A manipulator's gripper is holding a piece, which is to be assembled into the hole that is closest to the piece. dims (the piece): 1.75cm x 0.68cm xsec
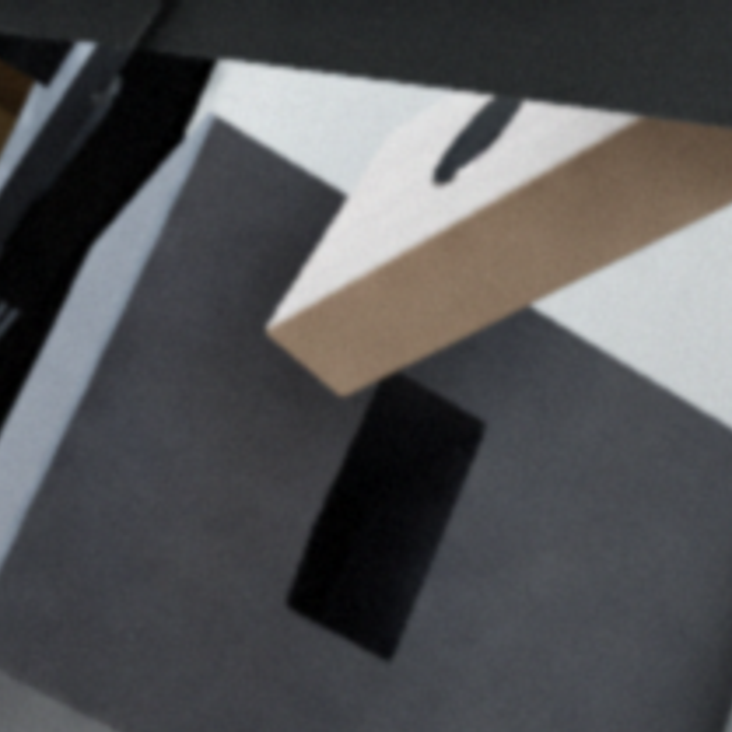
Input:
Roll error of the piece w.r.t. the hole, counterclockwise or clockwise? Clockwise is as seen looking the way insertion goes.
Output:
clockwise
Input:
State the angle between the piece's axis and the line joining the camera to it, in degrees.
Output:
36
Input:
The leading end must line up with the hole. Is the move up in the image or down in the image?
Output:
down
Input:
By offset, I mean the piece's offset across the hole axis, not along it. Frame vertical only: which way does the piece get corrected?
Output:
Toward the bottom
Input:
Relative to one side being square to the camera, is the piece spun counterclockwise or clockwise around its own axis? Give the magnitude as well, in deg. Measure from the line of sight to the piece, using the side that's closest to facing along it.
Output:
23° counterclockwise
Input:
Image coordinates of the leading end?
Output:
(365, 264)
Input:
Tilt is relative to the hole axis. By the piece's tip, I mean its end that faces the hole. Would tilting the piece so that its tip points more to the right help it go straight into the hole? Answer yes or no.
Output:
yes
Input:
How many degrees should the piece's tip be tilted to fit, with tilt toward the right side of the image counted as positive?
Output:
7°
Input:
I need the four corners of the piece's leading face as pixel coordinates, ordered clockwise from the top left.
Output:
(388, 131), (463, 199), (340, 401), (260, 332)
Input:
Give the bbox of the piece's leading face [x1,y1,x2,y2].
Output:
[260, 131, 463, 401]
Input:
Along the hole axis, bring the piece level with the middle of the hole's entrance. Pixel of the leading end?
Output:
(285, 334)
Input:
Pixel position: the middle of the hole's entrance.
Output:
(387, 511)
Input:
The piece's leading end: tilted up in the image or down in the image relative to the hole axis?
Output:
up
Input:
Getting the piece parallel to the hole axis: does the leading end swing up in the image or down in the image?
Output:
down
